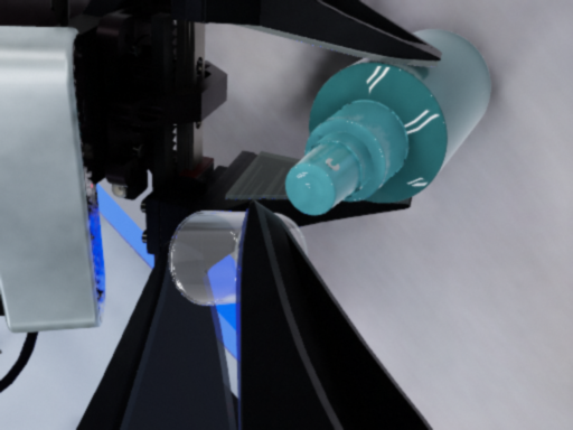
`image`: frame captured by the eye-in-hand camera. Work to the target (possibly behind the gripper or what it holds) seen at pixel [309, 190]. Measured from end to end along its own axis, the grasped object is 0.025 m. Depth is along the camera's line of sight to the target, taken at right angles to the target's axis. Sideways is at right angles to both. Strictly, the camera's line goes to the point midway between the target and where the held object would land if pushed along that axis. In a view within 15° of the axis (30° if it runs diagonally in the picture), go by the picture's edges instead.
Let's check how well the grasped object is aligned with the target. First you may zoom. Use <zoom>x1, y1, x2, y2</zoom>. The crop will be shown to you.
<zoom>130, 100, 410, 380</zoom>
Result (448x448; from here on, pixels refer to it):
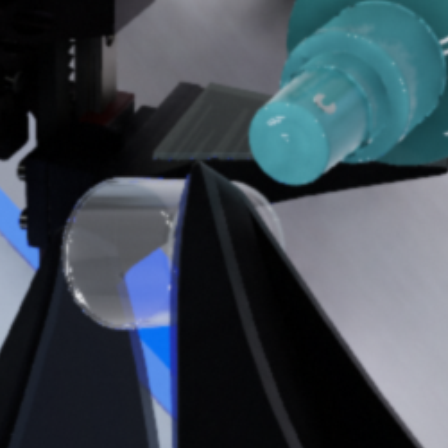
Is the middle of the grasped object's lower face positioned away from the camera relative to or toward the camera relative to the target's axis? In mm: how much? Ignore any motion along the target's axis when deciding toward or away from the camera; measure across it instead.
7 mm away
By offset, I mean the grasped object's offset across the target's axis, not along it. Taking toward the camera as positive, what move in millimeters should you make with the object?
7 mm
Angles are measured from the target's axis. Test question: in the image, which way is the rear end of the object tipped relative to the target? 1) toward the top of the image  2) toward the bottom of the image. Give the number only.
1
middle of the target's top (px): (287, 145)
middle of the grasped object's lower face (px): (225, 250)
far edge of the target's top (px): (260, 170)
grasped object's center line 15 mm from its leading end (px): (164, 252)
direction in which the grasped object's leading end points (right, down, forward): [0.52, 0.04, 0.85]
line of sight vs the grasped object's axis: 33°
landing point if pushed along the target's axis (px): (286, 193)
